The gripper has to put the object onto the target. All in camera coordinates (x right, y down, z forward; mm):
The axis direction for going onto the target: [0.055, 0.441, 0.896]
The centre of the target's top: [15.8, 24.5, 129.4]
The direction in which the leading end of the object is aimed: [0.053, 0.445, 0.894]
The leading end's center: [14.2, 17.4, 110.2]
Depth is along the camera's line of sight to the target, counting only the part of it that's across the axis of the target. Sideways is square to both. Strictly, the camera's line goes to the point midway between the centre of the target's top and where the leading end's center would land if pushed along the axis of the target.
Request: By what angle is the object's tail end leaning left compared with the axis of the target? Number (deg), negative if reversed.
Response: 0

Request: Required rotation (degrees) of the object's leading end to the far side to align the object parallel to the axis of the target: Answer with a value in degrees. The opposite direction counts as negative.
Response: 0

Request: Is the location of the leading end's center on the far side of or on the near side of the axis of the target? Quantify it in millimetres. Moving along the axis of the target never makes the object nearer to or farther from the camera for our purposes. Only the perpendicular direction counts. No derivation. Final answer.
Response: near side, 2 mm
